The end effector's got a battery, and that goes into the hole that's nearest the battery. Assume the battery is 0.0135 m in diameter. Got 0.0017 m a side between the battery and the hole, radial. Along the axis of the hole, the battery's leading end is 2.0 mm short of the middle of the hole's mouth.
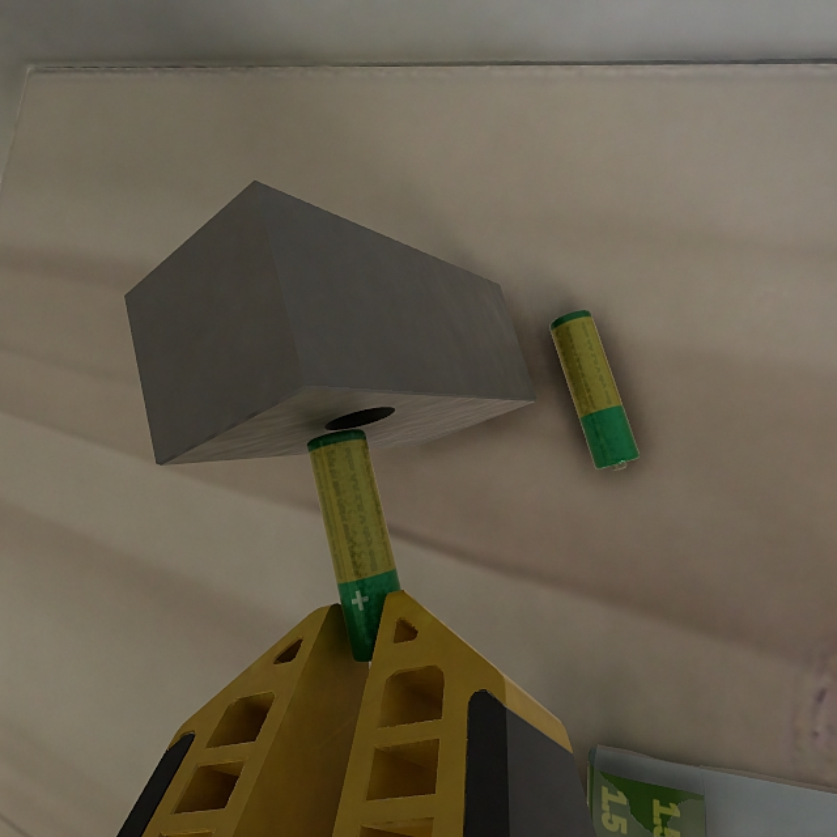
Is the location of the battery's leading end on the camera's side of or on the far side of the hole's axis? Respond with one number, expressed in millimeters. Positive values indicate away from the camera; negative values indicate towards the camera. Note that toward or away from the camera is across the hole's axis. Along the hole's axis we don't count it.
0
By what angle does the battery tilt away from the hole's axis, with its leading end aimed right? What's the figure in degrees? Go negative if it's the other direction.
1
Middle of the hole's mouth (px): (360,418)
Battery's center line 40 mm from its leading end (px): (374,609)
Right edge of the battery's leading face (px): (363,427)
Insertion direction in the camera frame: [-0.27, -0.95, 0.18]
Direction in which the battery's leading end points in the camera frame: [-0.24, -0.96, 0.16]
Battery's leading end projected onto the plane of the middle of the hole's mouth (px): (332,425)
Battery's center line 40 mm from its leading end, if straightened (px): (379,609)
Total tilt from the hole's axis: 2°
